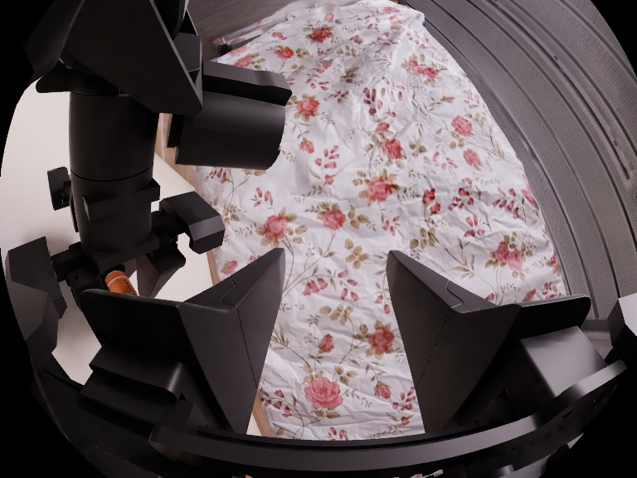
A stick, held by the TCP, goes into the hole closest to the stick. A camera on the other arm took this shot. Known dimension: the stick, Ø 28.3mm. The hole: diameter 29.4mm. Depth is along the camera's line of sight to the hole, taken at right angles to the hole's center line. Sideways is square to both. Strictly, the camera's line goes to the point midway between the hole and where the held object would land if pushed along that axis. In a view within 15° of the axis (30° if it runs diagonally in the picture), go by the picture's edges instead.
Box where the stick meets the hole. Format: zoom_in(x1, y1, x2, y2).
zoom_in(60, 220, 160, 320)
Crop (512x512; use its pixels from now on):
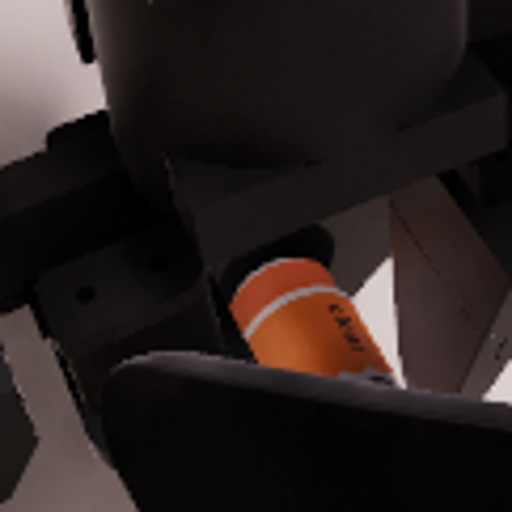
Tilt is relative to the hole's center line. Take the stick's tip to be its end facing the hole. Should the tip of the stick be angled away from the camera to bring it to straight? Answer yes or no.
no
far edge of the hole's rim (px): (292, 301)
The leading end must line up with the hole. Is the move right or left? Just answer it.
right
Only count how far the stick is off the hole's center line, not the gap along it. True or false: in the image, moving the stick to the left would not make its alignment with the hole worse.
False
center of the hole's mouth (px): (277, 269)
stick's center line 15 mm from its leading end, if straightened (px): (305, 352)
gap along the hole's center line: 6.0 mm
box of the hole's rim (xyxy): [218, 222, 335, 315]
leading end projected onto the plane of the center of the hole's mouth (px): (264, 273)
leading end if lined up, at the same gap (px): (288, 292)
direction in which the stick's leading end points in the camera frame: [-0.73, -0.63, 0.25]
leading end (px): (276, 295)
